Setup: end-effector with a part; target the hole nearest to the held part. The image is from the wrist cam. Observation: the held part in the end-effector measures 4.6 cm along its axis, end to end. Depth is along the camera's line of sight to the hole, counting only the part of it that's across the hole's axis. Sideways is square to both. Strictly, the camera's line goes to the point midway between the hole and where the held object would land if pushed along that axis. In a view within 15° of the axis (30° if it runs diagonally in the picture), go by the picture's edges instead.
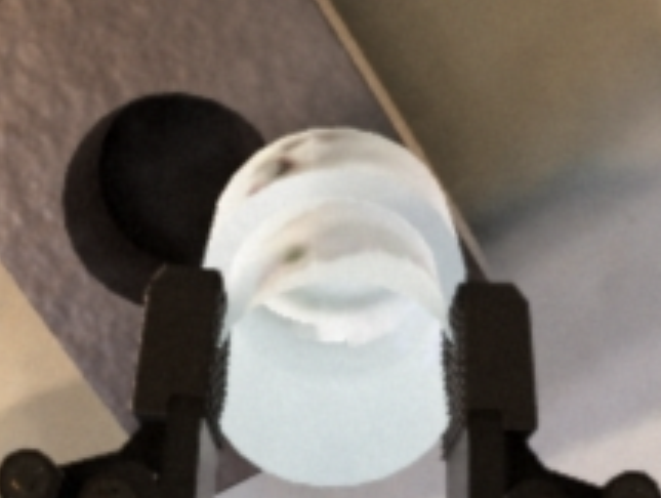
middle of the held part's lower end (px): [331, 234]
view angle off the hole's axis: 18°
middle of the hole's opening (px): [171, 205]
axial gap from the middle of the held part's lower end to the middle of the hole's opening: 11 mm
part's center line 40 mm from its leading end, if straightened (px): [327, 326]
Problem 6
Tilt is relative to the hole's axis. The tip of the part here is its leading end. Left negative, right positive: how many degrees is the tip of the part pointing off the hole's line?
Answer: -4°
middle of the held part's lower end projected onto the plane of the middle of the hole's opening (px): [332, 217]
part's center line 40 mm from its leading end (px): [331, 369]
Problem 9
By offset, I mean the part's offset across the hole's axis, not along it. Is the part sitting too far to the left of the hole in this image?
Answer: No
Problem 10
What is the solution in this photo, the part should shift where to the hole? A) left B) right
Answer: A
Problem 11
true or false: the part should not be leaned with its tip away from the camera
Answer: false
